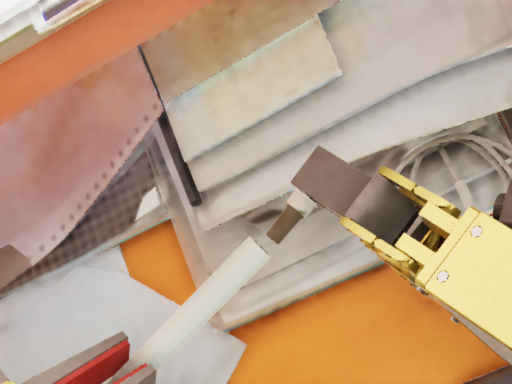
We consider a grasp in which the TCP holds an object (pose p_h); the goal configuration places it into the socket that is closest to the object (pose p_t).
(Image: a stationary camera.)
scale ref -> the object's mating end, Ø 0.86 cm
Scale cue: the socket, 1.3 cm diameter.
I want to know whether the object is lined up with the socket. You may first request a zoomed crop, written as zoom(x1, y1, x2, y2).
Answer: zoom(230, 180, 330, 280)
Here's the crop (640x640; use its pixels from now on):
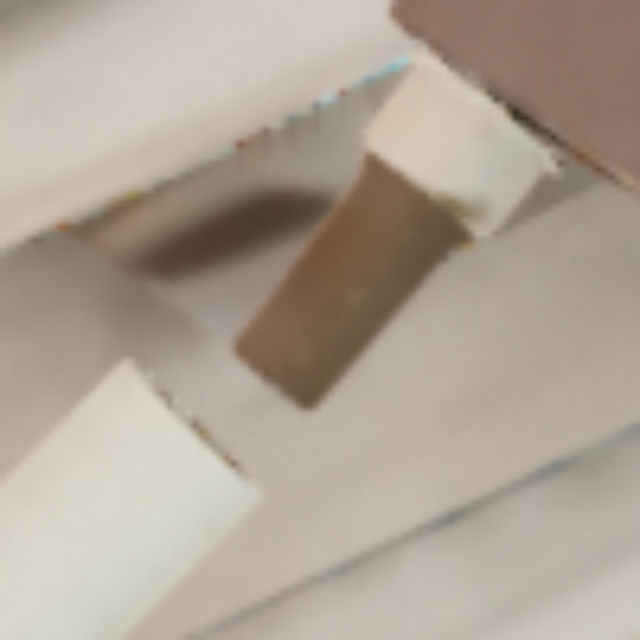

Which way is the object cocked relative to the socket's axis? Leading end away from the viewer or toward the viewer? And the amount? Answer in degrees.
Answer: toward, 6°

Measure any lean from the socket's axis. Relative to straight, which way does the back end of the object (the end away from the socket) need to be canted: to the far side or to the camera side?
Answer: Camera side

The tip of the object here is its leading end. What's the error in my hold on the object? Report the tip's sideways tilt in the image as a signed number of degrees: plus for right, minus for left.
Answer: 6°

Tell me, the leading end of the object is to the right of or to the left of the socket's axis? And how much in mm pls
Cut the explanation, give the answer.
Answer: right, 1.7 mm

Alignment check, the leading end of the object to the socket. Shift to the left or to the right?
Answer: left

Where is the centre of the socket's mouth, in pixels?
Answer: (194, 427)

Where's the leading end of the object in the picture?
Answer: (269, 382)

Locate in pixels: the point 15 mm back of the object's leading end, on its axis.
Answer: (390, 231)

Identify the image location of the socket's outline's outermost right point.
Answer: (255, 486)

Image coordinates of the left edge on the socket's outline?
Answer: (134, 367)

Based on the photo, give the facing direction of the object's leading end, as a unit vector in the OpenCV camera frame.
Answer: [-0.62, 0.78, -0.07]

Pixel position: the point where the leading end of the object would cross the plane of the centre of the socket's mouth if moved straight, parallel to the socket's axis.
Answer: (211, 441)

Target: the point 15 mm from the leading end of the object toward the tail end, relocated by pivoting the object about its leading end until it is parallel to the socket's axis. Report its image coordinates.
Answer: (405, 244)
